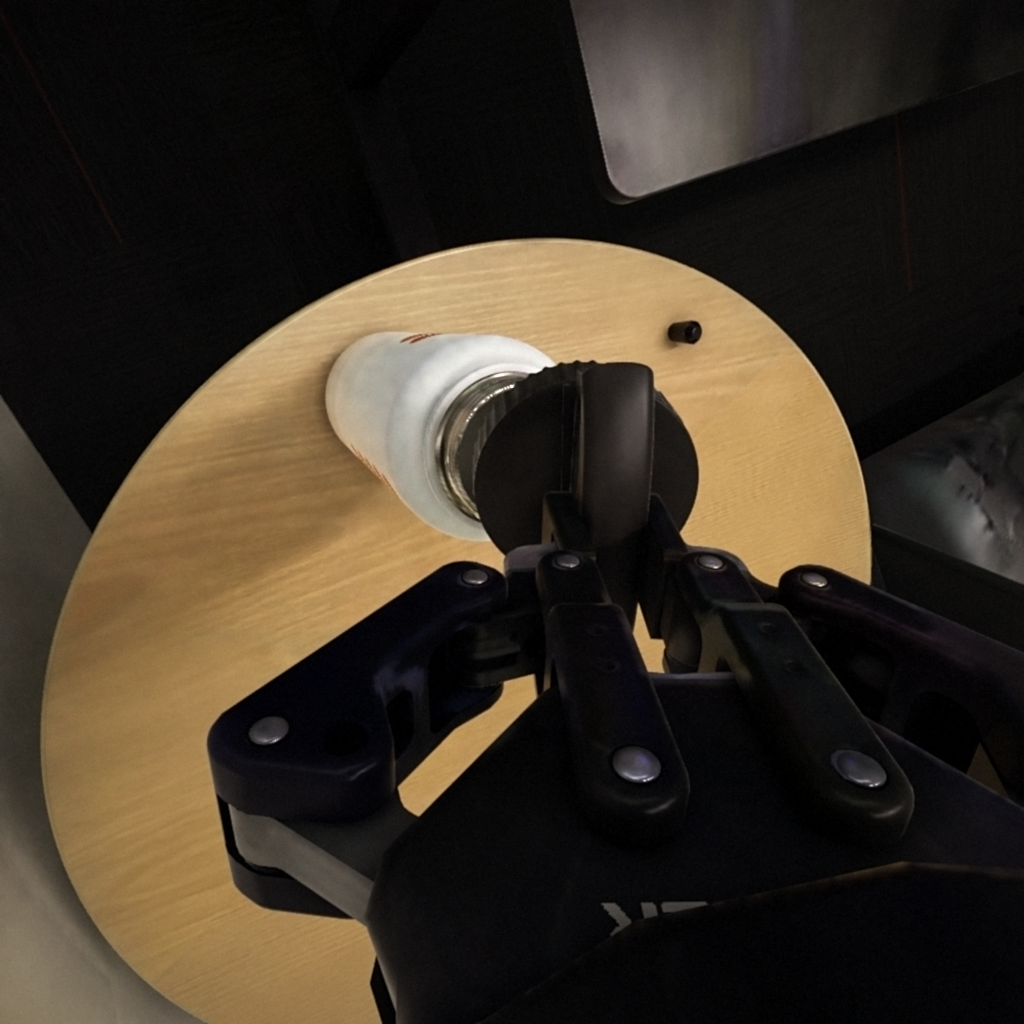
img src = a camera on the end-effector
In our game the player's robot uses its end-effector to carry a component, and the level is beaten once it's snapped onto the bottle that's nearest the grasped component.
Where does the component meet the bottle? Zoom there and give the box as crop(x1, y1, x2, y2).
crop(370, 220, 910, 760)
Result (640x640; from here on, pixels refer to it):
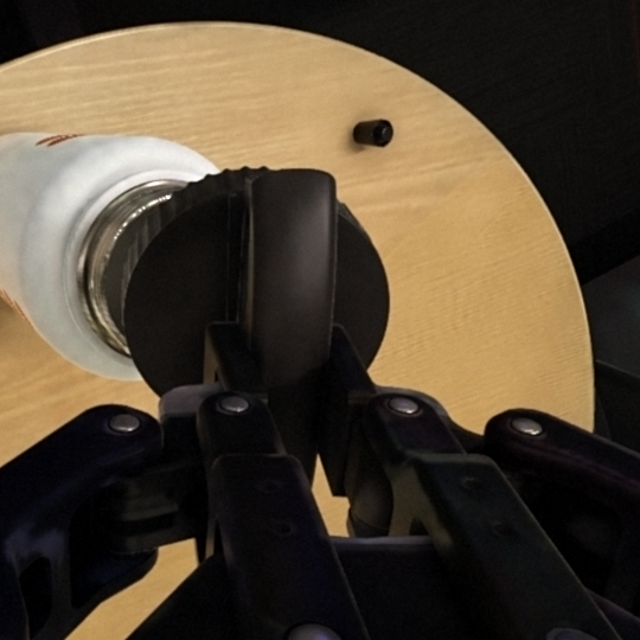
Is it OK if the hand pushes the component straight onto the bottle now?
Not yet. Tilt the component's tail end 19° up in the image and 15° farther from the camera, pivoting on its leading end. Shift the component 5.2 mm down in the image and 2.0 mm farther from the camera. Then slide it straight on.
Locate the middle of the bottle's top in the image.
(183, 281)
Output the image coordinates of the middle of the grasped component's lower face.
(247, 288)
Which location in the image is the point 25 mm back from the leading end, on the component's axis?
(259, 327)
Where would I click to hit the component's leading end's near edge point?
(136, 231)
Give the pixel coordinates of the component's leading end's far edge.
(349, 341)
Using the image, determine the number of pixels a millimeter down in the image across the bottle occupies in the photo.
3.1
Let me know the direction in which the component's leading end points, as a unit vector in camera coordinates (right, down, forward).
[-0.03, -0.45, 0.89]
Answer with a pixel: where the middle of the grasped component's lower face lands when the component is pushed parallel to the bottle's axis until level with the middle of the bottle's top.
(184, 264)
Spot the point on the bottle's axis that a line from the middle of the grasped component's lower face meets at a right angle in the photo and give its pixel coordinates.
(245, 308)
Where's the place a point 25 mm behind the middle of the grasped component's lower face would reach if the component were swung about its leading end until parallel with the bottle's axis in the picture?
(295, 307)
